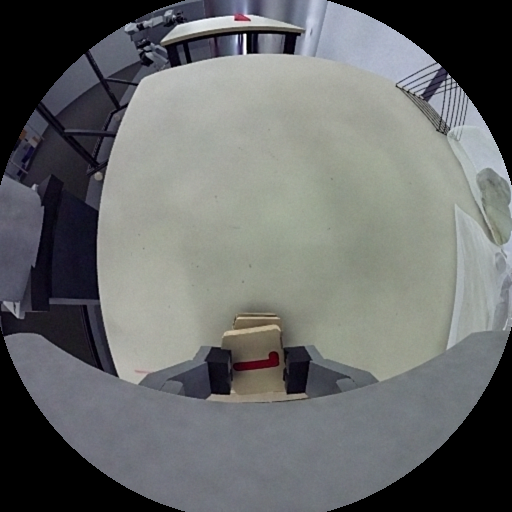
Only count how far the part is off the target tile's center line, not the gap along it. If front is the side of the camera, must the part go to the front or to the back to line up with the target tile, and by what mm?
To the front, 1.6 mm.
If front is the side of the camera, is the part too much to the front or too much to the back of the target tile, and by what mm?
Too much to the back, 1.6 mm.
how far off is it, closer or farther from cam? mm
farther, 1.6 mm
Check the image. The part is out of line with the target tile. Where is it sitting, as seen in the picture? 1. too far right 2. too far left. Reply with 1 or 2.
2
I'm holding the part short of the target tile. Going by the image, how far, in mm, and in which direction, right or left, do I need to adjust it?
1.7 mm, right
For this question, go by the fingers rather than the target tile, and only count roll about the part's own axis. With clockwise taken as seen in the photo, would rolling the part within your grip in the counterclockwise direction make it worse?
Yes
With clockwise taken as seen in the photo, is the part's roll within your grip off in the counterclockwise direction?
Yes
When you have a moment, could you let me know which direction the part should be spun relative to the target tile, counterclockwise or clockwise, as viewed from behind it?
Clockwise
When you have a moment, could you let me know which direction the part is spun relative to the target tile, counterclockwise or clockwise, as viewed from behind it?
Counterclockwise
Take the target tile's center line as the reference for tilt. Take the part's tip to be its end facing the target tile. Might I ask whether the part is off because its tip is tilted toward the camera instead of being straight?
Yes
